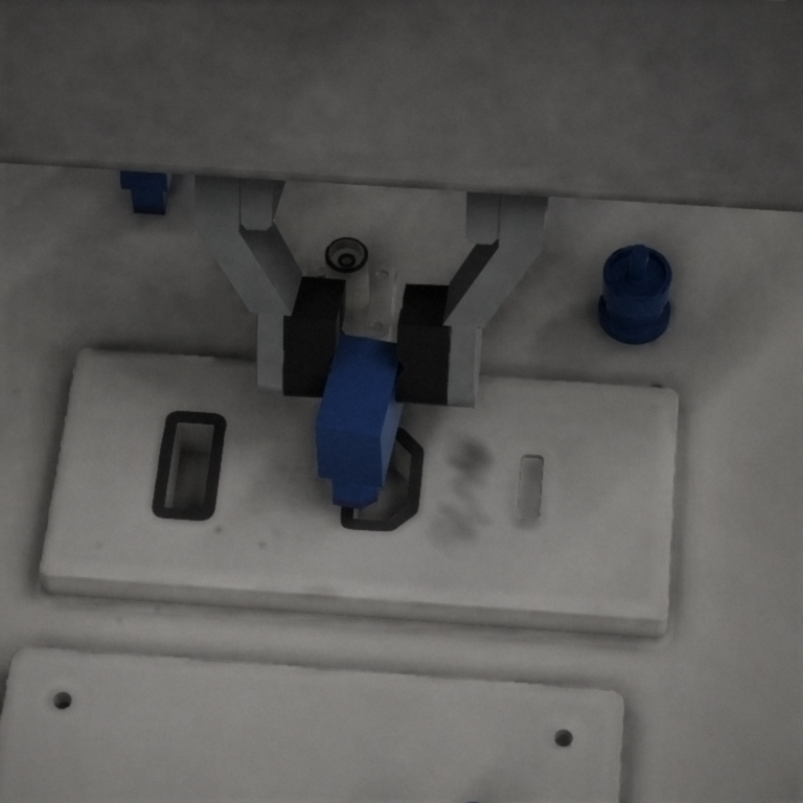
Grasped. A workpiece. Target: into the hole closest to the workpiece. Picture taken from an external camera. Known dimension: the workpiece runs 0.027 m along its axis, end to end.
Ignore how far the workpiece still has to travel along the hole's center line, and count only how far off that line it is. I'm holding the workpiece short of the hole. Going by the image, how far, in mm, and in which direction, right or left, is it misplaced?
3.5 mm, left
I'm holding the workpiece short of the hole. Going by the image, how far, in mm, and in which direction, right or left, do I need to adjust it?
3.5 mm, right
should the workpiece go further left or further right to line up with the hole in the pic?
further right
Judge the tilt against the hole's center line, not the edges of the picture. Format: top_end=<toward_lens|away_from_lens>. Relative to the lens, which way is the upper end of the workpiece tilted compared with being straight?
top_end=away_from_lens
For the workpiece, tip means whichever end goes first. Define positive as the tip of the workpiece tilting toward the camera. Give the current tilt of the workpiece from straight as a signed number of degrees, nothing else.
4
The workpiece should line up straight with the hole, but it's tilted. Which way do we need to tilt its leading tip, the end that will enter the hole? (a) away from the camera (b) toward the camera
a
